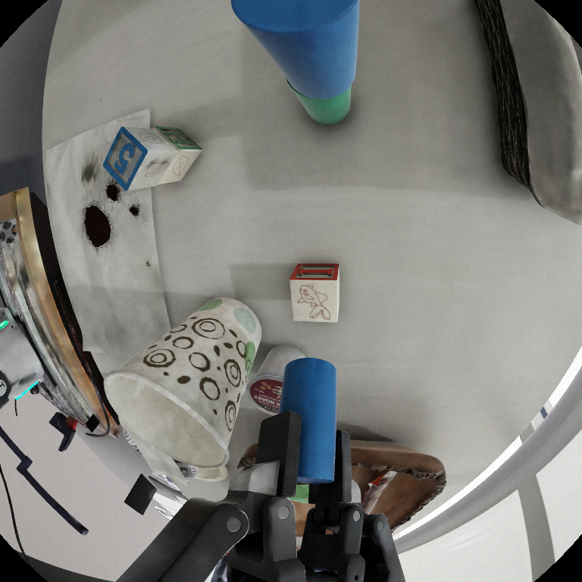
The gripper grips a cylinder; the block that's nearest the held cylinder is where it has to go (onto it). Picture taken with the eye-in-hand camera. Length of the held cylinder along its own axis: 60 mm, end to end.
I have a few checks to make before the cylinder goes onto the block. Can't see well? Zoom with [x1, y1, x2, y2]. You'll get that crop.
[130, 210, 460, 540]
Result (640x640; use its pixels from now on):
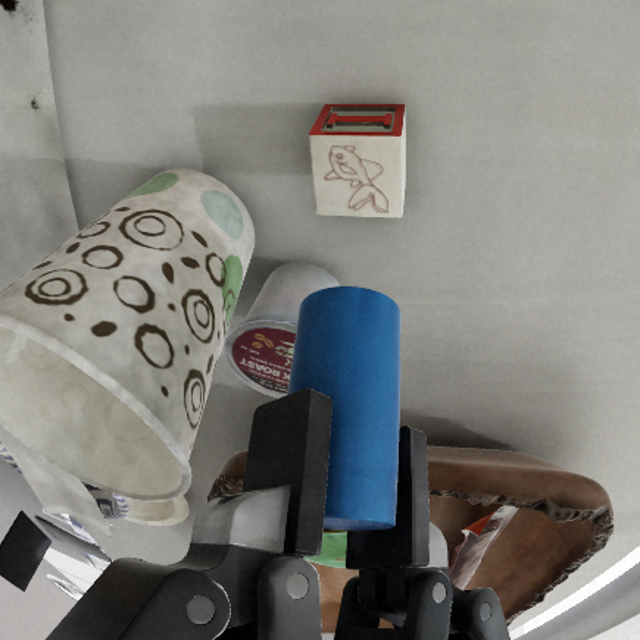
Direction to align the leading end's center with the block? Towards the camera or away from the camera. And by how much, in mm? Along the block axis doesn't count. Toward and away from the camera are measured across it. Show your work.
Leading end at [350, 312], block at [356, 178]
Gap along the axis ≈ 38.8 mm
Pushed straight on, it lands at [365, 236]
Its miss has a component of 55.1 px away from the camera
Scale that way ≈ 2.51 px/mm
Offset = 55.1 / 2.51 = 22.0 mm
=> 22.0 mm towards
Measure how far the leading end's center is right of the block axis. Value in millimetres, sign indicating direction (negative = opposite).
7.4
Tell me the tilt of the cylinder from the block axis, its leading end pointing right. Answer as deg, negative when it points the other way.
-7
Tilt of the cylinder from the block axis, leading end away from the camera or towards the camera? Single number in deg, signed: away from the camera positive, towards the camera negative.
-15
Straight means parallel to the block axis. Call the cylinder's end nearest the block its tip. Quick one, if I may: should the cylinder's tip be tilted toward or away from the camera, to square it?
Away
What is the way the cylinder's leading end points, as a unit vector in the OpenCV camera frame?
[0.11, -0.67, 0.73]
